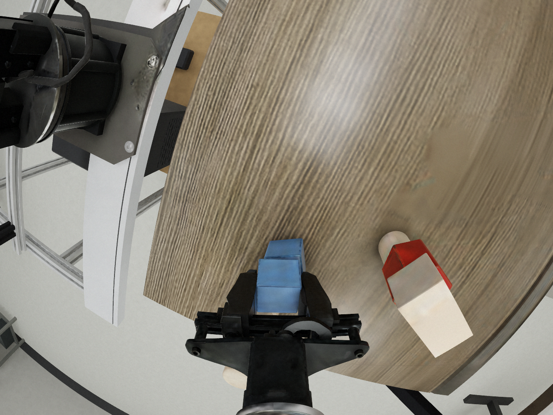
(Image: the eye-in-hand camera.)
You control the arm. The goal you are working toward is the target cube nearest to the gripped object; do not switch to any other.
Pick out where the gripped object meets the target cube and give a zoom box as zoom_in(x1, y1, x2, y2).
zoom_in(230, 210, 330, 310)
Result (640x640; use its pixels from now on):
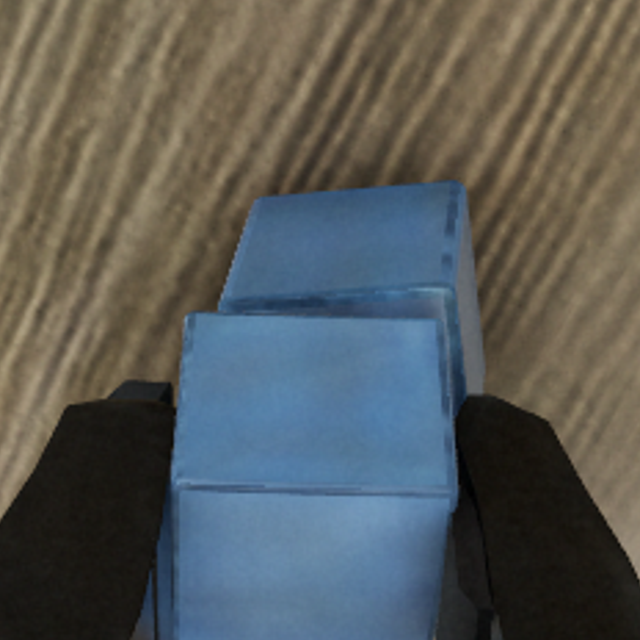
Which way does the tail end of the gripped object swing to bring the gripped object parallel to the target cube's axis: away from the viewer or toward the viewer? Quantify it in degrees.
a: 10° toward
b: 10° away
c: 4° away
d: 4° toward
a
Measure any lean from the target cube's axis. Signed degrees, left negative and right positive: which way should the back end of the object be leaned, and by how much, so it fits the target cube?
-9°
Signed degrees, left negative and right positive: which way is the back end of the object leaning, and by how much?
+9°
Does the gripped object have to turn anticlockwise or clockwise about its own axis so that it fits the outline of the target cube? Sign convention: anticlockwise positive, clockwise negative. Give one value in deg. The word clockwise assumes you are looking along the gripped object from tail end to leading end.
+12
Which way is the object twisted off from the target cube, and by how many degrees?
Clockwise, 12°
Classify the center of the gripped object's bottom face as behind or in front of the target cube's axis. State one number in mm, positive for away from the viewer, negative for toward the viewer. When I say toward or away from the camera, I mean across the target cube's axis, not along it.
-3
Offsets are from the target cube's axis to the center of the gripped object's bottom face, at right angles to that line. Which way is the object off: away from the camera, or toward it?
toward
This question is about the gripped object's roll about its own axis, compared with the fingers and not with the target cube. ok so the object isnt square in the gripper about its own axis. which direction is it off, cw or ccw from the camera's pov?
cw
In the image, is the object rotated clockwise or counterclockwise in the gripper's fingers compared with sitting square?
clockwise
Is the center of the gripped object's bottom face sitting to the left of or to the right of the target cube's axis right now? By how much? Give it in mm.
left, 5 mm
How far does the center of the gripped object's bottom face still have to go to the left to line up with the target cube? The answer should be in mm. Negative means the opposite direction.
-5
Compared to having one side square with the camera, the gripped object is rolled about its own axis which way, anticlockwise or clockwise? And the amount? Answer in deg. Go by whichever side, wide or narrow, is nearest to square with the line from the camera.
clockwise, 3°
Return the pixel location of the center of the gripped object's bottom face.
(309, 404)
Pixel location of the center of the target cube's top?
(349, 403)
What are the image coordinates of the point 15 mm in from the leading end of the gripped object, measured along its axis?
(308, 499)
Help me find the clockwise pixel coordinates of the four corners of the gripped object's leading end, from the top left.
(184, 305), (446, 315), (422, 492), (183, 483)
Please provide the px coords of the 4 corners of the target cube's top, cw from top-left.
(212, 302), (454, 286), (480, 496), (253, 508)
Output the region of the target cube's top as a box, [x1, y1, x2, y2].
[212, 286, 480, 508]
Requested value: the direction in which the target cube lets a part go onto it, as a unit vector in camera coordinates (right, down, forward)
[0.13, -0.35, 0.93]
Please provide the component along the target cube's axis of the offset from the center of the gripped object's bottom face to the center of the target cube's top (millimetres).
7 mm
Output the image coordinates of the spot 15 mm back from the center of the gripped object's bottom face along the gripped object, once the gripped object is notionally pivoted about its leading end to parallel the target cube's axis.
(292, 478)
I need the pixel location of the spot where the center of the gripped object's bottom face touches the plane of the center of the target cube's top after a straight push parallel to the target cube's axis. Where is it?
(316, 372)
